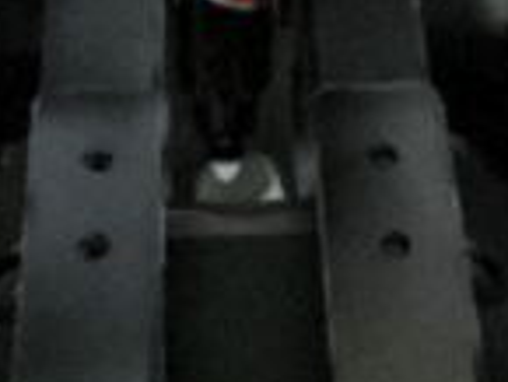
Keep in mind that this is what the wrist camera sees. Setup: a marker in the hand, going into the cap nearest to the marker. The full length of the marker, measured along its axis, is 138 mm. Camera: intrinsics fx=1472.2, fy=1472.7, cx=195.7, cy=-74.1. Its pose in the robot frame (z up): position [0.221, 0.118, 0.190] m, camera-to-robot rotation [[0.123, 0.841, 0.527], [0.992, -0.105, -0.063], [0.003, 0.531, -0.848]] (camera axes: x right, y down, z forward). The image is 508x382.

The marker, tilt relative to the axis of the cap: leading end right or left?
left

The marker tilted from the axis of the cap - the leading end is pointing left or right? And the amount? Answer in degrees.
left, 14 degrees

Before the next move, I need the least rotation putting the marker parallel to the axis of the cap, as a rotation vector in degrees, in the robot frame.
[0, 0, 14]

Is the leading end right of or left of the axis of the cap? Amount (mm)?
left, 1.2 mm

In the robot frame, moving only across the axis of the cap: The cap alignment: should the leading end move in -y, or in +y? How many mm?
+y, 0.2 mm

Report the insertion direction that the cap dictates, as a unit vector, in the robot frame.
[0.99, 0.15, 0.00]

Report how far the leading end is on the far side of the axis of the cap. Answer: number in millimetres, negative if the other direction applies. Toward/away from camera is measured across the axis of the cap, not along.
-4.9

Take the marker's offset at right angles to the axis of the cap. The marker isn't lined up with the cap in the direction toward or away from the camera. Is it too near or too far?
Too near

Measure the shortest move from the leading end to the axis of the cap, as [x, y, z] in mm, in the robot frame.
[0.0, 0.2, -5.1]

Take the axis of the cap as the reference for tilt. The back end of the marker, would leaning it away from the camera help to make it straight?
Yes

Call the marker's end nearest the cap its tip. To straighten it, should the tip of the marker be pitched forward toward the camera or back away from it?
The tip should be pitched forward toward the camera.
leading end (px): [226, 179]
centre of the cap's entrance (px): [234, 178]
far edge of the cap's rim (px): [226, 156]
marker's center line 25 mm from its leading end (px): [224, 51]
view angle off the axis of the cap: 50 degrees
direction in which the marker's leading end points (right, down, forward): [0.02, 0.84, 0.54]
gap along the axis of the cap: 4.7 mm
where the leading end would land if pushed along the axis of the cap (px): [233, 200]
